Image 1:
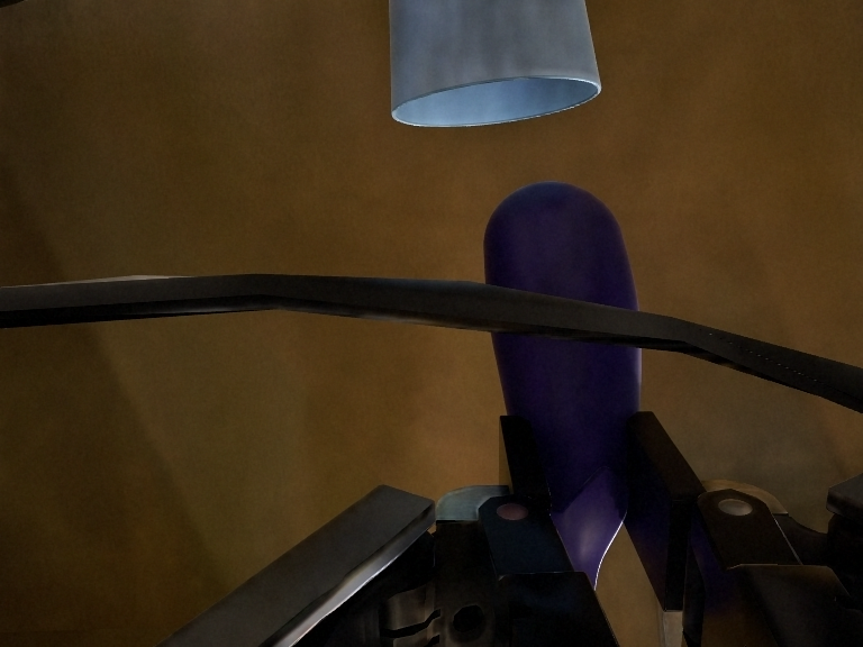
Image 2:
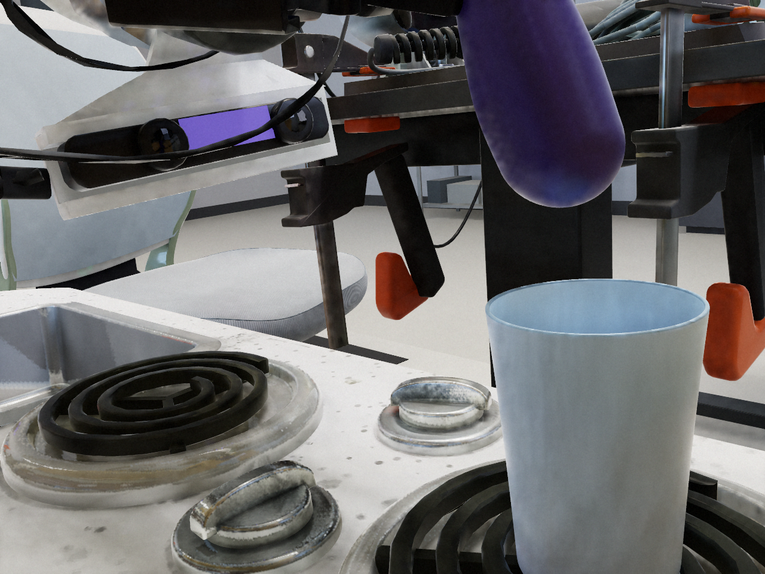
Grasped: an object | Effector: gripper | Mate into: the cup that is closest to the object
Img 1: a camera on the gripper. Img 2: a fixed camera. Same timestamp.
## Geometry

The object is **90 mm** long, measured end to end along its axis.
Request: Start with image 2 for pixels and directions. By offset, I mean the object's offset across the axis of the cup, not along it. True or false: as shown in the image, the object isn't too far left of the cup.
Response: False
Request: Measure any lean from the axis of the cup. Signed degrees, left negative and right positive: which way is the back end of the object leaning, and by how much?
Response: -17°
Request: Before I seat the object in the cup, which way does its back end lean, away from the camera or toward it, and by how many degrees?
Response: Away from the camera, by 12 degrees.
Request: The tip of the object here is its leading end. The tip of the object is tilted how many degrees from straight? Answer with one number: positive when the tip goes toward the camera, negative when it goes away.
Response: +12°
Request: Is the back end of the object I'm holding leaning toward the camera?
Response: No.
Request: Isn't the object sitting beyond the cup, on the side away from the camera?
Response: Yes
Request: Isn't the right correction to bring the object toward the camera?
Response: Yes
